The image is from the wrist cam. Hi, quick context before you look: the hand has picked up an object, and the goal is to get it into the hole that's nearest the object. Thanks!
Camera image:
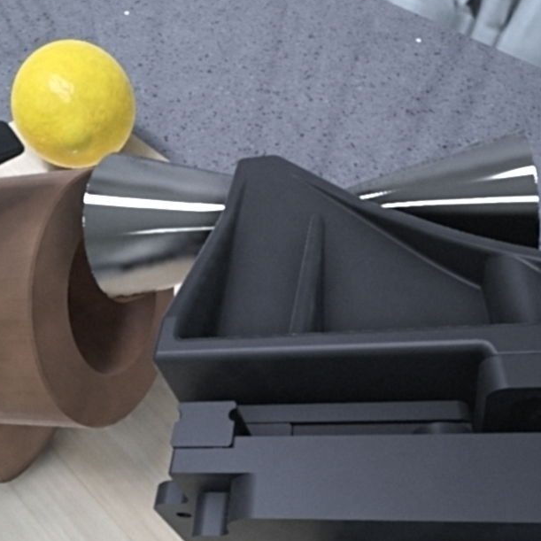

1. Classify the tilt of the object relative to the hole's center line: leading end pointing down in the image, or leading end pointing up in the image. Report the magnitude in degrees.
0.0 degrees
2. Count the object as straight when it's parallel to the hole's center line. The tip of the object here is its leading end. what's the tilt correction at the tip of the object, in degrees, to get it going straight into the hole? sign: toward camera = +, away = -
-4.0°
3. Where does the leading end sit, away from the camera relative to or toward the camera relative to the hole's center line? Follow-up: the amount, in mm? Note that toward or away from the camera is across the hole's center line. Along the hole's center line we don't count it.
8 mm toward
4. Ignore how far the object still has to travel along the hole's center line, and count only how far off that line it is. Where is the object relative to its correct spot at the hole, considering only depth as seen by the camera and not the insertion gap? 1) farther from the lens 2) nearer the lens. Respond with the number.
2
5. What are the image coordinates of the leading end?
(122, 226)
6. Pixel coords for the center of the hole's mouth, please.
(117, 292)
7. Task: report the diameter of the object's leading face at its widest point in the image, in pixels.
150
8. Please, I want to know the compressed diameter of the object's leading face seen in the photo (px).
73
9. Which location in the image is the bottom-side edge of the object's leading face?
(124, 302)
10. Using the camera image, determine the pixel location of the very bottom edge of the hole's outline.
(119, 373)
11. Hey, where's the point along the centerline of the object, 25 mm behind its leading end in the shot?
(199, 221)
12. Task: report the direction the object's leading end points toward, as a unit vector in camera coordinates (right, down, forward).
[-0.97, 0.07, 0.22]
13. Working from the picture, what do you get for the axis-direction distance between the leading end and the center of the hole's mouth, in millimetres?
7
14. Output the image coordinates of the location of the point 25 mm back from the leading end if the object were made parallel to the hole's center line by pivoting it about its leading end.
(197, 221)
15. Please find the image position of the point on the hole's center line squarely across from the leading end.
(137, 291)
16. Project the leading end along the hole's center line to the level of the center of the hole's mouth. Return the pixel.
(102, 227)
